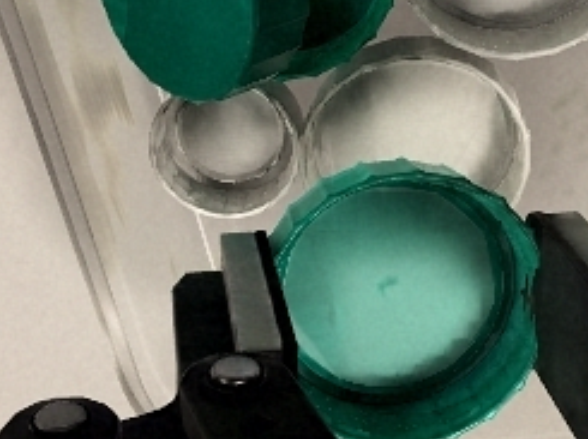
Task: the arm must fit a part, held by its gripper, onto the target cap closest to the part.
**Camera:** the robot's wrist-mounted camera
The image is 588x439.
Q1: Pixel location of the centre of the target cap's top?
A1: [412, 162]
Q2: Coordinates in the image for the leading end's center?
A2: [387, 287]
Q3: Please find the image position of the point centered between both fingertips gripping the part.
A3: [391, 290]
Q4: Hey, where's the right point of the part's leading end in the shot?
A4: [524, 280]
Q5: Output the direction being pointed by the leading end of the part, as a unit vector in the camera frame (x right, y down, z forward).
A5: [-0.01, -0.28, 0.96]
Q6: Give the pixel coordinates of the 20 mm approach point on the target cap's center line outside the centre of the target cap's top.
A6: [413, 214]
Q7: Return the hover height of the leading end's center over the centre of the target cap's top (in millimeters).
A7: 39.7
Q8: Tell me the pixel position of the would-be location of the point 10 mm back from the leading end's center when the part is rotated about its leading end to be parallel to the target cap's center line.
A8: [386, 323]
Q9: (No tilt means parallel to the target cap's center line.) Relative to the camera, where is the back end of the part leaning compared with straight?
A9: Toward the camera
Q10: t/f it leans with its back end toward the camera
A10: true
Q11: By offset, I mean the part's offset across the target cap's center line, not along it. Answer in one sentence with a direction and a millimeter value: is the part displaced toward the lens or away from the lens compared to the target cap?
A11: It is displaced 2.0 mm away from the lens.
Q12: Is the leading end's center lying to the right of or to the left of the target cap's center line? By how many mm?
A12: 3.7 mm left
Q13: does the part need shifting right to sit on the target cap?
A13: yes
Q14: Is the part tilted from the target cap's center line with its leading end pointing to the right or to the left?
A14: Left
